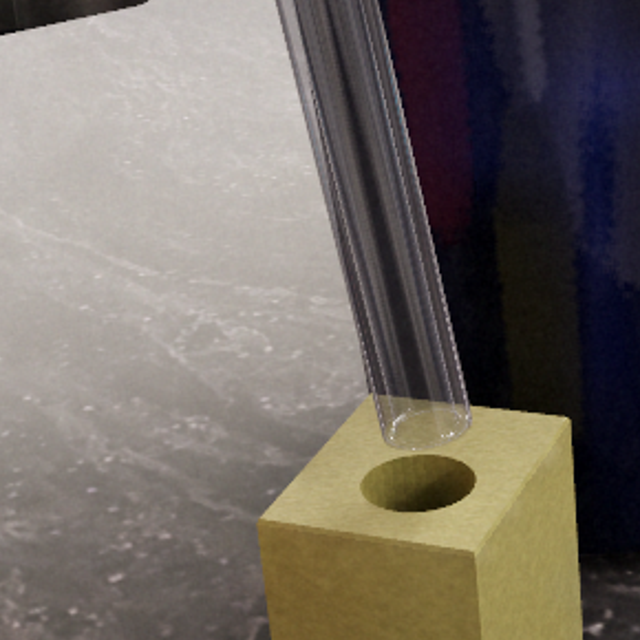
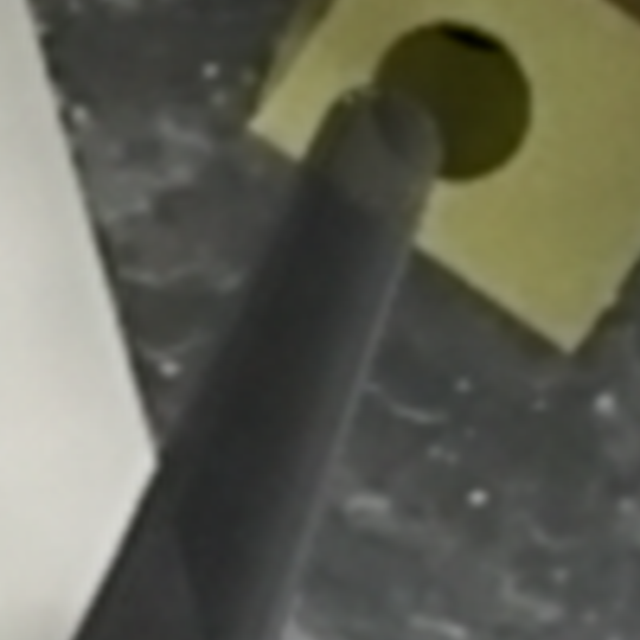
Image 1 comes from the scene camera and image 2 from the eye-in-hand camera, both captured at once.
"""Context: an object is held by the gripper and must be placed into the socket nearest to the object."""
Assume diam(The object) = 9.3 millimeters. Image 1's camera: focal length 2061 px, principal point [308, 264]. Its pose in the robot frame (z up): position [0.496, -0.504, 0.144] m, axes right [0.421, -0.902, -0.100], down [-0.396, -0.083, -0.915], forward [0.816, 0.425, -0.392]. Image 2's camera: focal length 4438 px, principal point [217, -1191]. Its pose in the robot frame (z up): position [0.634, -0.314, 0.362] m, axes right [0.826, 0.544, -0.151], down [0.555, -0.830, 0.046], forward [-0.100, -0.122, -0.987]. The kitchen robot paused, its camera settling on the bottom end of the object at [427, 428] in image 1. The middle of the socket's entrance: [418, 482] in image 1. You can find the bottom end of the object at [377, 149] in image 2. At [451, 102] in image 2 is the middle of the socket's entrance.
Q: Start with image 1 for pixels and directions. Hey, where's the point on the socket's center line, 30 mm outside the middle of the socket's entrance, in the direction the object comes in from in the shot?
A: [394, 219]

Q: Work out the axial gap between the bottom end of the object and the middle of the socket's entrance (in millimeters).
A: 9

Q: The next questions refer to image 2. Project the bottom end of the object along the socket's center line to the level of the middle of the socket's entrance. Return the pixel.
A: [390, 109]

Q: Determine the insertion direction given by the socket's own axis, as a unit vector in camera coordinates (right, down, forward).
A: [0.15, -0.05, 0.99]

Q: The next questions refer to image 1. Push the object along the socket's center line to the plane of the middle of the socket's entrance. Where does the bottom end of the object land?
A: [434, 502]

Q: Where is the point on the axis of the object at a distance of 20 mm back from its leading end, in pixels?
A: [385, 250]

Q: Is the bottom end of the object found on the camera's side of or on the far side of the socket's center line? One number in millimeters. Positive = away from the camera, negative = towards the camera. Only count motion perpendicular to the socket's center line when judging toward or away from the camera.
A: -4

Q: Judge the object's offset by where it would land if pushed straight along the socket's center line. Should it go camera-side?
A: No.

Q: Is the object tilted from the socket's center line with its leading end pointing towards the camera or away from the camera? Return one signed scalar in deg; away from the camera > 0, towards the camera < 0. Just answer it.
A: -0.4

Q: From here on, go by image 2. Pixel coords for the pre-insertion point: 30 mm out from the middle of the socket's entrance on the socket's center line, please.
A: [407, 249]

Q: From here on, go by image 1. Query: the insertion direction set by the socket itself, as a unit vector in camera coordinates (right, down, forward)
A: [0.10, 0.91, 0.39]
